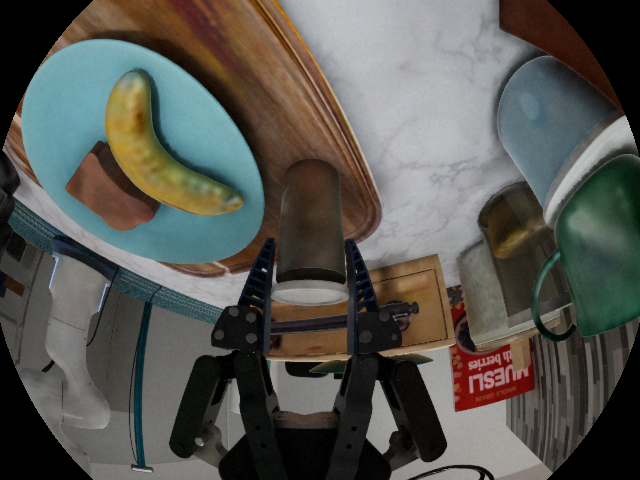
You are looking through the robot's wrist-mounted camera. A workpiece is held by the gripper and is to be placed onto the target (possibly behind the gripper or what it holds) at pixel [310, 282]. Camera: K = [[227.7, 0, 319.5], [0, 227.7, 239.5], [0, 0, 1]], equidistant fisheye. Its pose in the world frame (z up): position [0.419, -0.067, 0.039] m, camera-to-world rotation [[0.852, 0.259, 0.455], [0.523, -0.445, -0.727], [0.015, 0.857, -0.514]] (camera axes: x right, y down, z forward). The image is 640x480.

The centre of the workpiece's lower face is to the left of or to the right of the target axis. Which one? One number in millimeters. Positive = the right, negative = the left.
-0.5

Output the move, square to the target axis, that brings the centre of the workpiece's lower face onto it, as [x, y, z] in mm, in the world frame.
[0.3, 0.5, 0.0]

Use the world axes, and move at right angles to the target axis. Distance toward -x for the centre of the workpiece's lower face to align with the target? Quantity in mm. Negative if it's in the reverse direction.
-0.3

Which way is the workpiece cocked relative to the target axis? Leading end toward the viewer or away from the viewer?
toward

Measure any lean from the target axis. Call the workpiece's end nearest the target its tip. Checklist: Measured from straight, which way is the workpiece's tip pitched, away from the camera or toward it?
The tip is pitched 5° toward the camera.

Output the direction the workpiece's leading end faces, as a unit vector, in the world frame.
[-0.03, 0.08, -1.00]

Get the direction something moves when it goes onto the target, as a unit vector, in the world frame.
[0.00, 0.00, -1.00]
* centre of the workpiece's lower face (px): (309, 290)
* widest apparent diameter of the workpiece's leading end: 78 px
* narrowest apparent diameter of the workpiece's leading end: 19 px
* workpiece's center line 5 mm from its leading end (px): (309, 299)
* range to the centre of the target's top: 12.5 cm
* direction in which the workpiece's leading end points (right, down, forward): [0.00, -0.90, 0.44]
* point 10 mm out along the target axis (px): (310, 299)
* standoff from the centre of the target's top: 4.6 mm
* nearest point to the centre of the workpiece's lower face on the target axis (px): (310, 290)
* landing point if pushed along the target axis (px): (309, 282)
